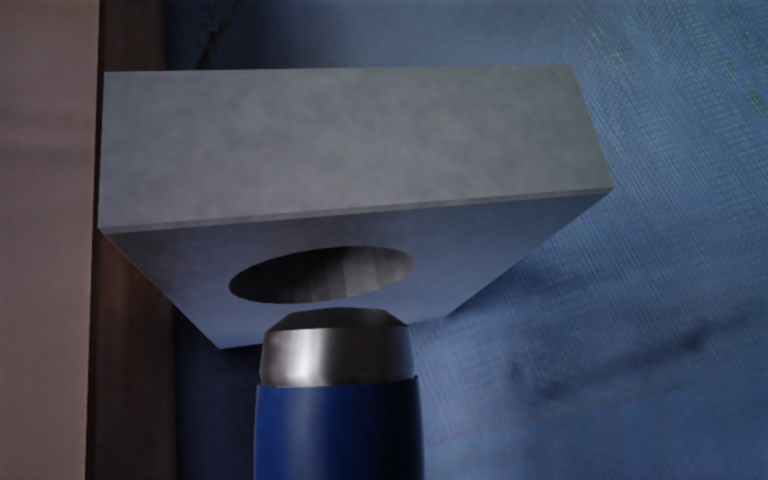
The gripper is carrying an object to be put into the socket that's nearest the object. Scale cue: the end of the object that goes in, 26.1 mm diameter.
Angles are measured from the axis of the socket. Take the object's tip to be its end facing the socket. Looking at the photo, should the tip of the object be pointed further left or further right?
It should be pointed further left.

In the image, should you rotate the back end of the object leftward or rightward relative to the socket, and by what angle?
Rightward, 6°

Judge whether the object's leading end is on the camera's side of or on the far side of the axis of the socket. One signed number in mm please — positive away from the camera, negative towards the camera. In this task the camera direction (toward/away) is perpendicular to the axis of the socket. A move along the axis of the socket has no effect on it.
+1.6

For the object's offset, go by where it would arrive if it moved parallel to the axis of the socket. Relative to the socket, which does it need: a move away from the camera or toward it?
toward

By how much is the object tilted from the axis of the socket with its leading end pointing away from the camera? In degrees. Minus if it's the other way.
-8

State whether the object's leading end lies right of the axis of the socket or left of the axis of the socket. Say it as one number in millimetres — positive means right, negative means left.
+1.5

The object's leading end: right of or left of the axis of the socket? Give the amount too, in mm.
1.5 mm right
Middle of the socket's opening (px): [325, 279]
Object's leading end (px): [337, 306]
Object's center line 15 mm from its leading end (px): [339, 398]
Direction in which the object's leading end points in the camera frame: [-0.04, -0.98, 0.21]
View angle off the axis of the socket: 74 degrees
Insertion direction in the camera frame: [-0.16, -0.93, 0.34]
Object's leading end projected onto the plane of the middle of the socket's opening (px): [334, 280]
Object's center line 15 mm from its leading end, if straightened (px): [349, 397]
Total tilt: 10 degrees
